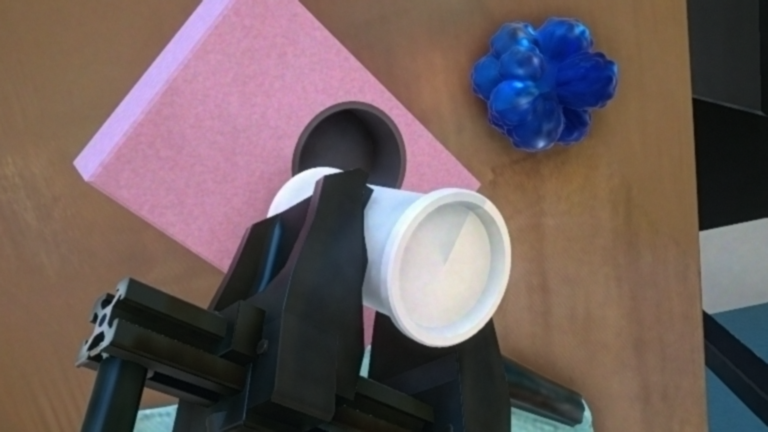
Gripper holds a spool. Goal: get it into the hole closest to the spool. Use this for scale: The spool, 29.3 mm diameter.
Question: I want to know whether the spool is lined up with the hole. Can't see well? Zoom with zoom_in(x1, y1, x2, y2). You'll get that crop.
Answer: zoom_in(90, 40, 480, 430)
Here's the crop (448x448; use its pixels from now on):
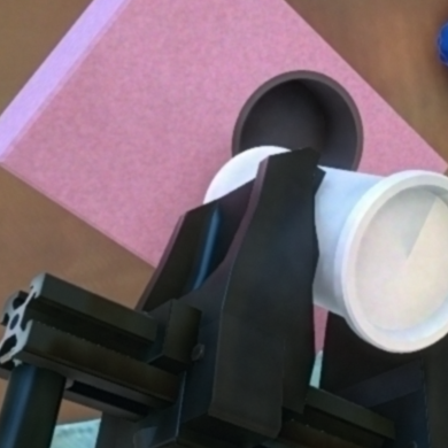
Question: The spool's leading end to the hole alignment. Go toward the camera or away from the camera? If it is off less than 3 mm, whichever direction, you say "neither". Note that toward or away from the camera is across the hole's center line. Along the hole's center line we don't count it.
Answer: Away
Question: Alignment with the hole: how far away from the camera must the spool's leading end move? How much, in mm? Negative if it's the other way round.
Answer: 8
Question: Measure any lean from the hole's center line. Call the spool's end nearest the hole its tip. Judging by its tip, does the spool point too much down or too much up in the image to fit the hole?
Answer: down
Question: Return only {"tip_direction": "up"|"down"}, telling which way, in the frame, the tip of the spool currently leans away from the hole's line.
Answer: {"tip_direction": "down"}
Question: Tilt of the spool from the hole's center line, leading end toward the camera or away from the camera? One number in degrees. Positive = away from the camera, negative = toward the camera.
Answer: -2.7
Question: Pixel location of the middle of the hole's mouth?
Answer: (300, 144)
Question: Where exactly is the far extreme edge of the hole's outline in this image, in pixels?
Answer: (351, 168)
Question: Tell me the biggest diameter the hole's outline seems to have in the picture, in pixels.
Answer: 132
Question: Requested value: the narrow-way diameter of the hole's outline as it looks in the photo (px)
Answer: 116
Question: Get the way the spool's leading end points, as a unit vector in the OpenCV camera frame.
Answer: [-0.57, -0.14, 0.81]
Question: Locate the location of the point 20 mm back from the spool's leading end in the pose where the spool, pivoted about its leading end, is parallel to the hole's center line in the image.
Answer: (309, 240)
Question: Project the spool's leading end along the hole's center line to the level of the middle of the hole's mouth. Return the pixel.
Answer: (241, 202)
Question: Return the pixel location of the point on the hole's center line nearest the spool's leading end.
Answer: (327, 153)
